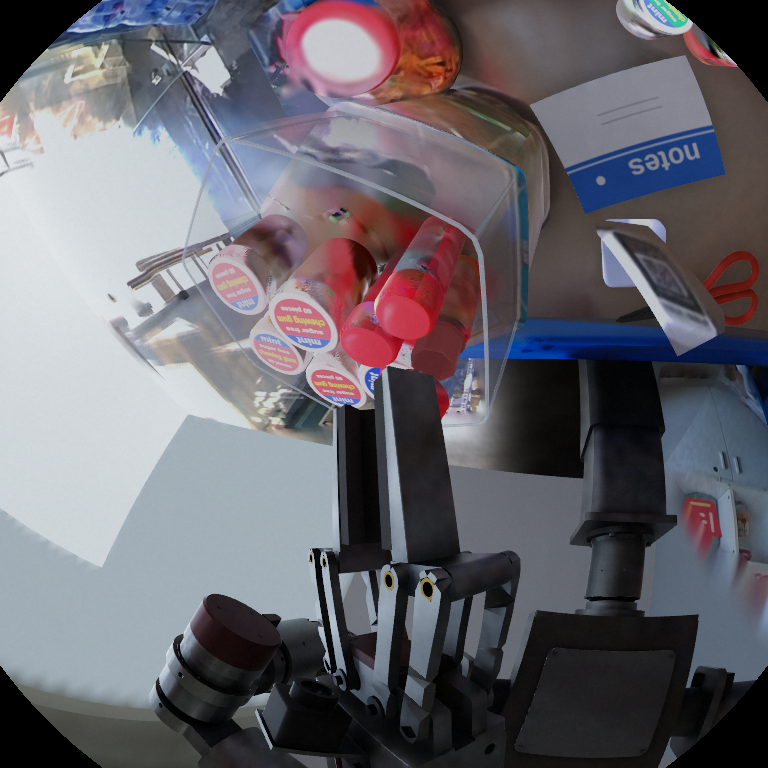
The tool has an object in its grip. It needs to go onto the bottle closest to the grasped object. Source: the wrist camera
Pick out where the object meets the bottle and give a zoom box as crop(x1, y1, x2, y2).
crop(370, 330, 480, 440)
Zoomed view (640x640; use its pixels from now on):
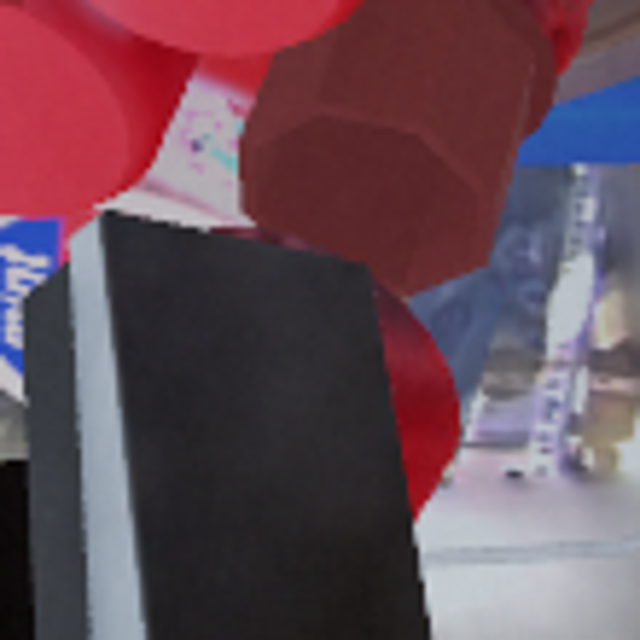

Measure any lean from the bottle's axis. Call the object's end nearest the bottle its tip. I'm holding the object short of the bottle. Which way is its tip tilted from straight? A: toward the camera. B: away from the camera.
B

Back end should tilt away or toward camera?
away

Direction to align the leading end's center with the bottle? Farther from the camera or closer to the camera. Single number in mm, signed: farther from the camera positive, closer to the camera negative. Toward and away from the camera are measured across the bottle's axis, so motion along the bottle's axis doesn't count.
-2.1

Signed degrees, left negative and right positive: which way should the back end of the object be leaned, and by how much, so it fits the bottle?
+11°

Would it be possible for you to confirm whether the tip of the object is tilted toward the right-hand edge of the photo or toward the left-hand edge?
It is tilted toward the right-hand edge.
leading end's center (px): [294, 370]
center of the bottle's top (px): [364, 203]
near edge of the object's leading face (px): [340, 250]
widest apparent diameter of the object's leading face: 360 px
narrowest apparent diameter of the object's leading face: 233 px
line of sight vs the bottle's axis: 50°
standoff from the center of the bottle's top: 17.1 mm
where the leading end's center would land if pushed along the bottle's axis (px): [349, 215]
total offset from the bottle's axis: 2.3 mm
